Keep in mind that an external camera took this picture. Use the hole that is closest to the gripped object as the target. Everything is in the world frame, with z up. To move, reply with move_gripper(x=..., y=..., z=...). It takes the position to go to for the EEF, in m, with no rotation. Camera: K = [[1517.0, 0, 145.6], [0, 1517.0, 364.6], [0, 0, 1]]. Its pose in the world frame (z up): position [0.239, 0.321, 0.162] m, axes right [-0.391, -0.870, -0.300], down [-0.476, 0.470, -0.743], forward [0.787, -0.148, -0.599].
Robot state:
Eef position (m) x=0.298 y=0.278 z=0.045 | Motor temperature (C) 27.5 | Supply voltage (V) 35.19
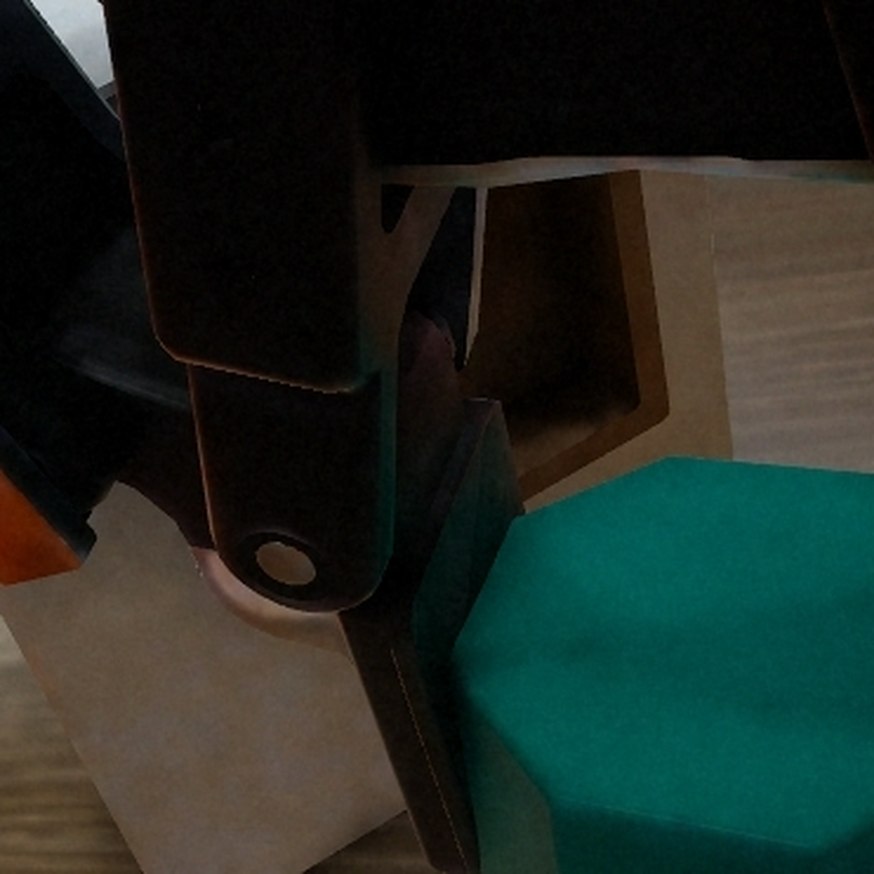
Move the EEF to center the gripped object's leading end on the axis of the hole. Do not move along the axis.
move_gripper(x=0.298, y=0.270, z=0.058)
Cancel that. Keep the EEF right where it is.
move_gripper(x=0.298, y=0.278, z=0.045)
